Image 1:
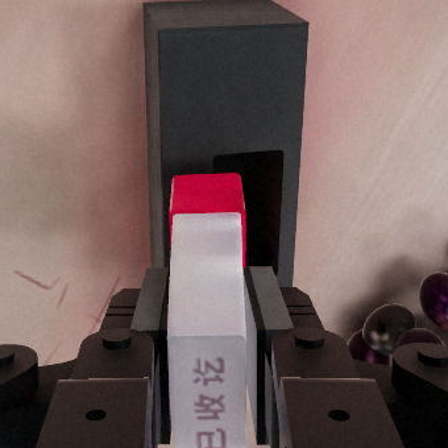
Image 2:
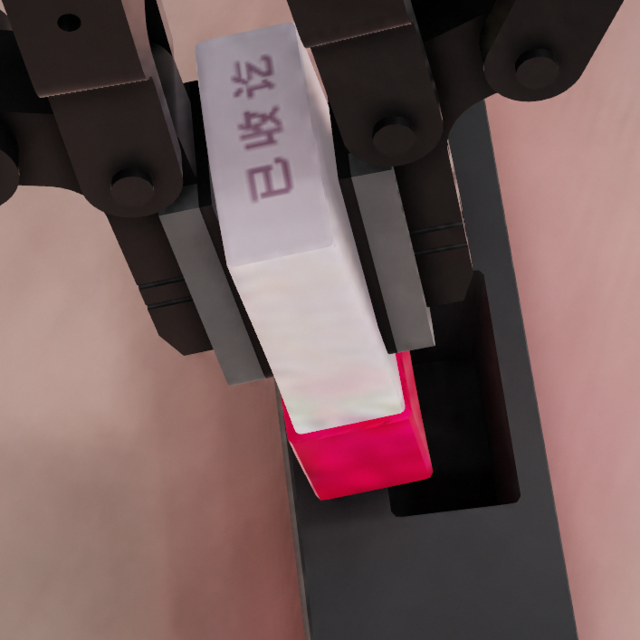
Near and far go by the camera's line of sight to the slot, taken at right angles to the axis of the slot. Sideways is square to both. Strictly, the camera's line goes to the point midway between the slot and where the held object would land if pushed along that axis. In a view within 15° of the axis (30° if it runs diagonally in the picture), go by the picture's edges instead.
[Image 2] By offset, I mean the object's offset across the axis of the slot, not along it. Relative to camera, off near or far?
Near

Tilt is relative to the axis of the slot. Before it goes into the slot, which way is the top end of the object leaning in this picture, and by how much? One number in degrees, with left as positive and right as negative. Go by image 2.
9.9°

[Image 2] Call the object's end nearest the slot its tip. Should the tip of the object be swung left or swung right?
It should be swung left.

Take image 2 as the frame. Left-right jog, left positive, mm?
-12.4 mm
